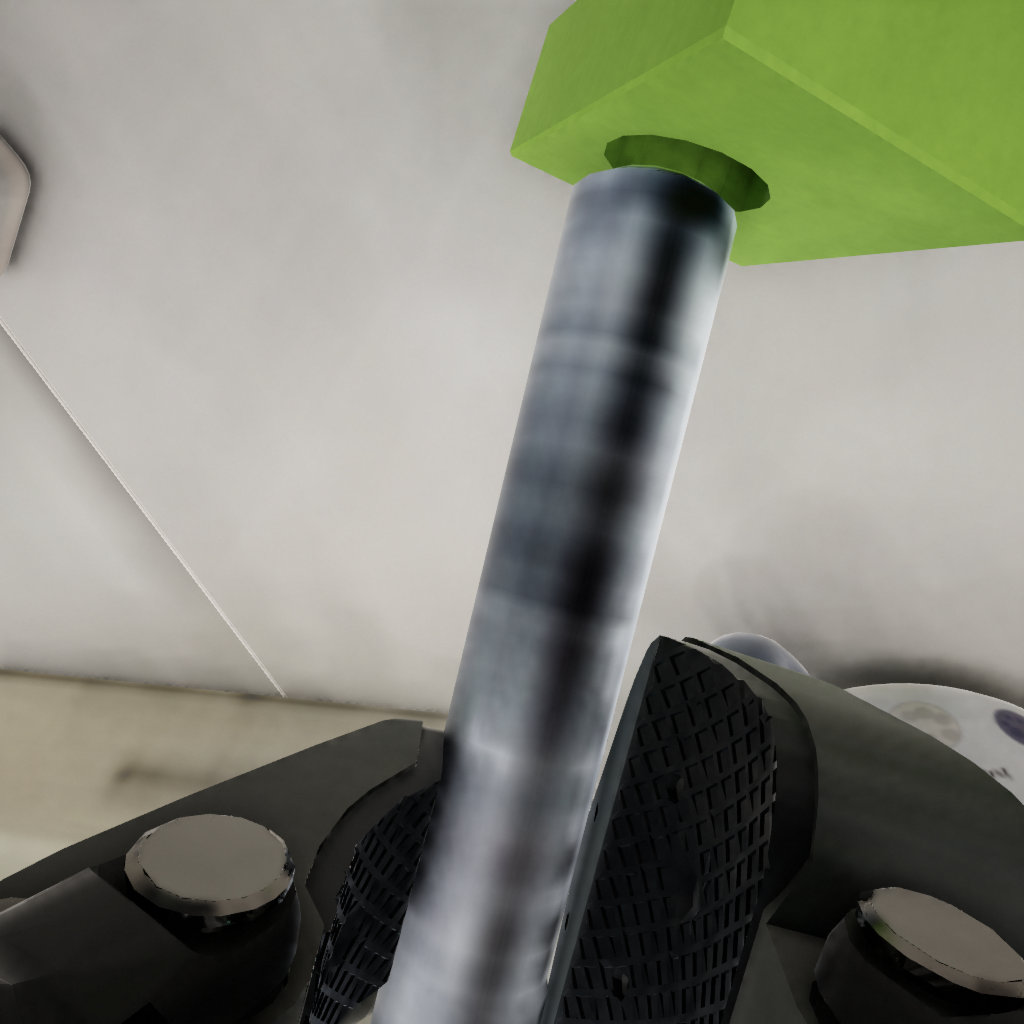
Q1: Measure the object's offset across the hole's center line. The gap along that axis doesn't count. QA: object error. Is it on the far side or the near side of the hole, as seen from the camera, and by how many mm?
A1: Near side, 2 mm
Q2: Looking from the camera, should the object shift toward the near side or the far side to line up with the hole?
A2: Far side
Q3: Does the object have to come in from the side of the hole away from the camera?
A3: No
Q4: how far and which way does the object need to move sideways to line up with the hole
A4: 2 mm right
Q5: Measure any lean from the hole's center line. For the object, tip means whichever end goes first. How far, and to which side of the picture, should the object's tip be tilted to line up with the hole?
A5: 5° to the right
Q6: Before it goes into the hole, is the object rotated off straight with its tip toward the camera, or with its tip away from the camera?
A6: It's rotated with its tip away from the camera.
